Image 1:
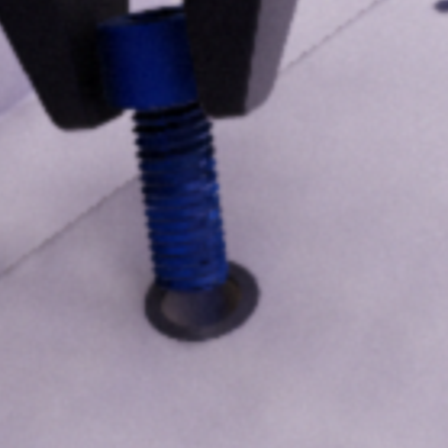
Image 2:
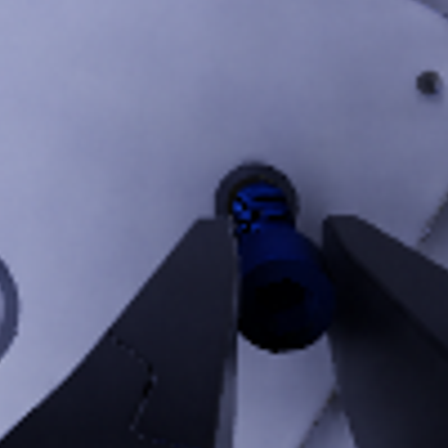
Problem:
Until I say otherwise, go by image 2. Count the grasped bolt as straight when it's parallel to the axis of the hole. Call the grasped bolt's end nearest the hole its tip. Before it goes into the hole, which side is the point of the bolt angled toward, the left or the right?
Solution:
It's angled toward the left.
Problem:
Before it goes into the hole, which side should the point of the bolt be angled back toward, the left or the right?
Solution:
It should be angled back toward the right.
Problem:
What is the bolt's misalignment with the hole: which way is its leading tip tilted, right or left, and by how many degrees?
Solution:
Left, 3 degrees
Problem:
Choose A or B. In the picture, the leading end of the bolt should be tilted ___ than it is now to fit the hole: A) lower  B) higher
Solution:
A
